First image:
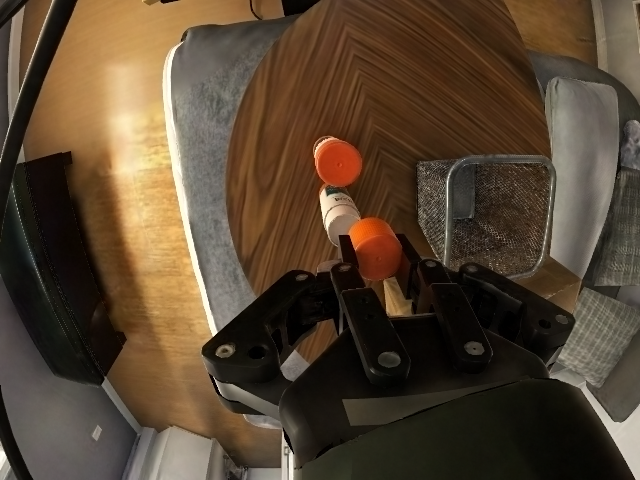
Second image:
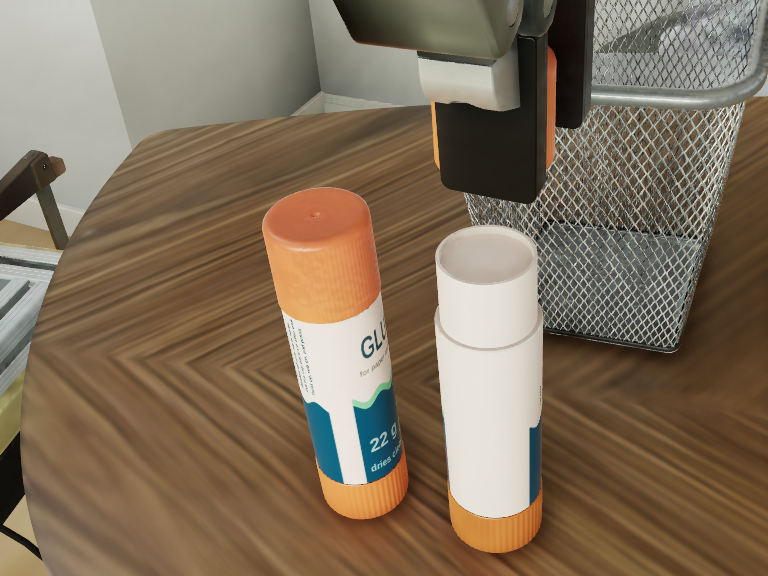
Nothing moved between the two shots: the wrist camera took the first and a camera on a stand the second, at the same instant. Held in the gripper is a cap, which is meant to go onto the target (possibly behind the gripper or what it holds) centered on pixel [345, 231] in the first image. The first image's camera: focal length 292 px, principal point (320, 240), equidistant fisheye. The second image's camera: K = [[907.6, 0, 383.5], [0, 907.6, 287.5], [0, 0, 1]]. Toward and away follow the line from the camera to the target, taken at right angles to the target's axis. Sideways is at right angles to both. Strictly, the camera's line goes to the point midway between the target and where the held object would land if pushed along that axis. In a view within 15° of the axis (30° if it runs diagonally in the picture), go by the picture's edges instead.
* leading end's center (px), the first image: (370, 239)
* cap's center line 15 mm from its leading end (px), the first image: (375, 250)
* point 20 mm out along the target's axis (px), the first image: (350, 243)
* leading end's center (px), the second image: (494, 154)
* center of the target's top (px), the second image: (485, 253)
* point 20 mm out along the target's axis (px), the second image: (482, 180)
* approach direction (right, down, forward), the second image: [0.11, 0.78, 0.61]
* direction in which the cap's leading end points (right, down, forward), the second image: [0.09, 0.77, 0.63]
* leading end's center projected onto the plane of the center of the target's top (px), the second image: (496, 224)
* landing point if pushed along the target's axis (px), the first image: (364, 227)
